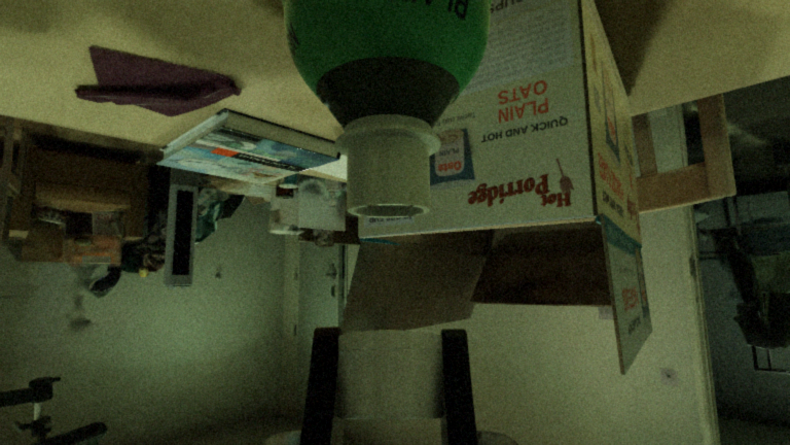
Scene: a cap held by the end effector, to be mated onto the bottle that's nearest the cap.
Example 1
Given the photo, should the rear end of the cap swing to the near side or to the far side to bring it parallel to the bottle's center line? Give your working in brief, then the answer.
If it were straight, the cap would be seen about 98° from end-on
It's seen about 82° from end-on
Its rear end leans 98 - 82 = 16° to the near side, so its leading end points to the far side
So: far side
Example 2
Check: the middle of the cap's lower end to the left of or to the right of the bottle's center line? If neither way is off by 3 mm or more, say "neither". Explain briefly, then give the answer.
Leading end at (390, 338), bottle at (388, 211)
Gap along the axis ≈ 37.2 mm
Pushed straight on, it lands at (389, 211)
Its miss has a component of 0.7 px right
Scale that way ≈ 3.31 px/mm
Offset = 0.7 / 3.31 = 0.2 mm
So: neither
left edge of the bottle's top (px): (346, 212)
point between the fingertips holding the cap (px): (391, 339)
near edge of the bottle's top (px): (388, 203)
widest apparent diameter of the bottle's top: 83 px
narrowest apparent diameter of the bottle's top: 14 px
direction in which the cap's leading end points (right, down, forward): [0.00, -0.92, 0.40]
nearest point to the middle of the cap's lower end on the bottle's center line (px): (389, 338)
